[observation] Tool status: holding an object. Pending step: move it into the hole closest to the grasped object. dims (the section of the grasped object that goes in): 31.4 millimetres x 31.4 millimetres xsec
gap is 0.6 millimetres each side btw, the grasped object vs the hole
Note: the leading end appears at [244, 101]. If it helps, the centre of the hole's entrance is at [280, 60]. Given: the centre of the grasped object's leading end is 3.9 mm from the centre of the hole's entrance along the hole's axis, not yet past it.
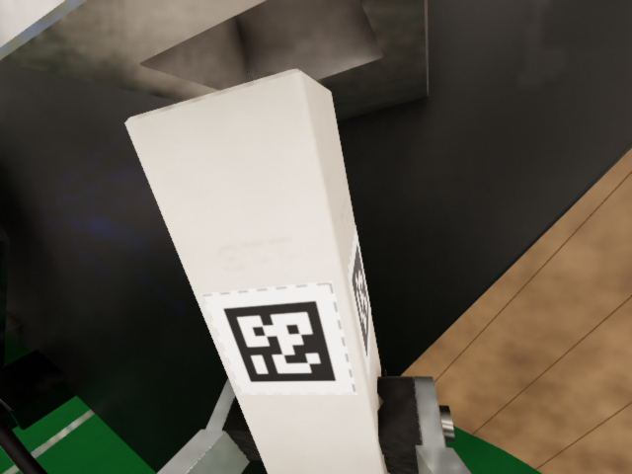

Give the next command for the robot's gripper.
Tilt the object's rear end 2° left and 8° towards the camera, pivoting on its leading end. Roll it 9° counterclockwise, as seen from its rear end. Move the object 8.3 mm right and 6.4 mm towards the camera. Then push it straight in.

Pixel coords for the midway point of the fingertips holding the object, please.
[329, 385]

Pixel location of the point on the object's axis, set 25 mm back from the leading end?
[276, 218]

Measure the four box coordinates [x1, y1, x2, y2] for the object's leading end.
[120, 65, 331, 119]

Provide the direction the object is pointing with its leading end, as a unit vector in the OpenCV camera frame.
[-0.21, -0.92, -0.33]

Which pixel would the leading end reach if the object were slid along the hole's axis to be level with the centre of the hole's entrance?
[239, 80]

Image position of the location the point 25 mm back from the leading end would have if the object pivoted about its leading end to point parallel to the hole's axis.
[271, 222]
